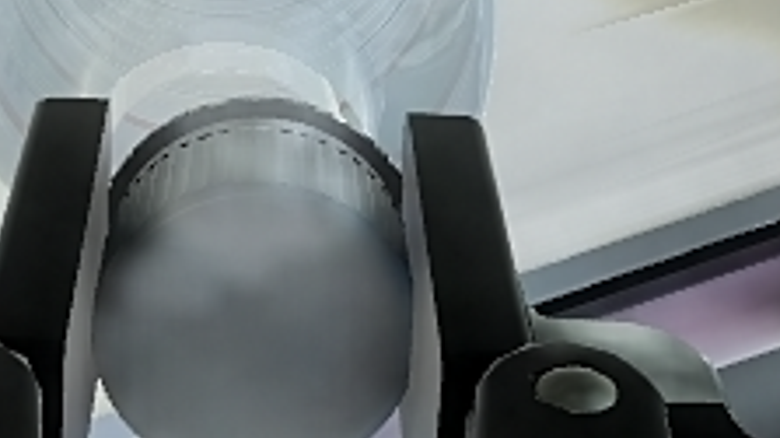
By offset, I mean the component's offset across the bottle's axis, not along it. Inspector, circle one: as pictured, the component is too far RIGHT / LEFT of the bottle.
Right
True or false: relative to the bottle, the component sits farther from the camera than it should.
True
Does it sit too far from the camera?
Yes.
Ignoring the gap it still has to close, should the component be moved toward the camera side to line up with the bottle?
Yes
